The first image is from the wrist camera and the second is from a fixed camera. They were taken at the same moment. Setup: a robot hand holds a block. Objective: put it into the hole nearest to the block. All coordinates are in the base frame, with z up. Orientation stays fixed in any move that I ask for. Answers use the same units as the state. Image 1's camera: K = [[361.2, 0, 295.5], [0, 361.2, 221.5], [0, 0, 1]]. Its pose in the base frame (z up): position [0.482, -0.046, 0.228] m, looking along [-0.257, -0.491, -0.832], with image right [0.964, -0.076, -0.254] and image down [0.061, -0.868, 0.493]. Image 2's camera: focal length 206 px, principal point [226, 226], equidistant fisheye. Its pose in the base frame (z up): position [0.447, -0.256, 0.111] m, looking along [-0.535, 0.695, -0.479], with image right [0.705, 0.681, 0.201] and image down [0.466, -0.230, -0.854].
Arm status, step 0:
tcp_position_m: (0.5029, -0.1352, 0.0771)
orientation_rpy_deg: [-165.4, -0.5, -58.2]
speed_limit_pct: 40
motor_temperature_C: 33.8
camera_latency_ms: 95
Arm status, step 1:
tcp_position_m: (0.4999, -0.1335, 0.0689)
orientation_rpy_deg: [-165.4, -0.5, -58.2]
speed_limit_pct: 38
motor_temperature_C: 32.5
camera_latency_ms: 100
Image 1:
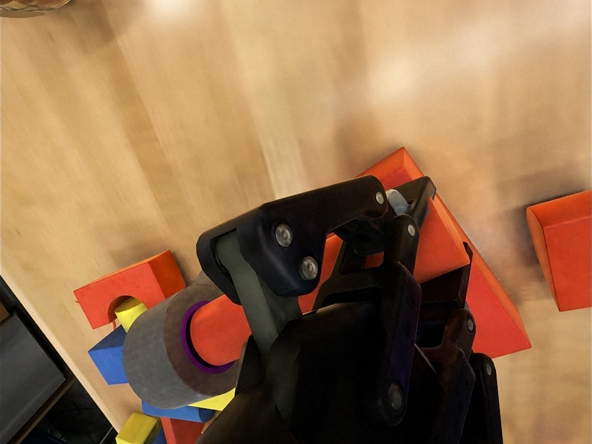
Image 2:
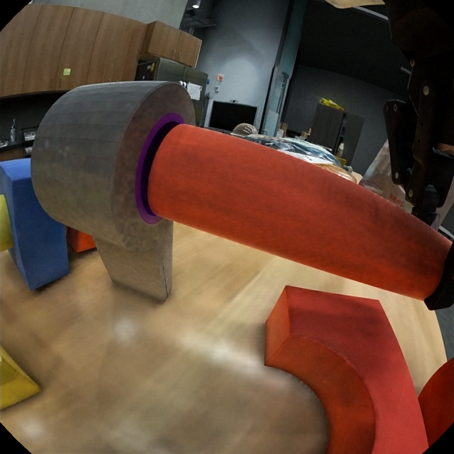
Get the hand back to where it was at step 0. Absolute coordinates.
(0.5029, -0.1352, 0.0771)
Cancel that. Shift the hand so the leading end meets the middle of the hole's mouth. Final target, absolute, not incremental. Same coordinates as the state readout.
(0.4981, -0.1350, 0.0688)
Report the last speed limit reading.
38%
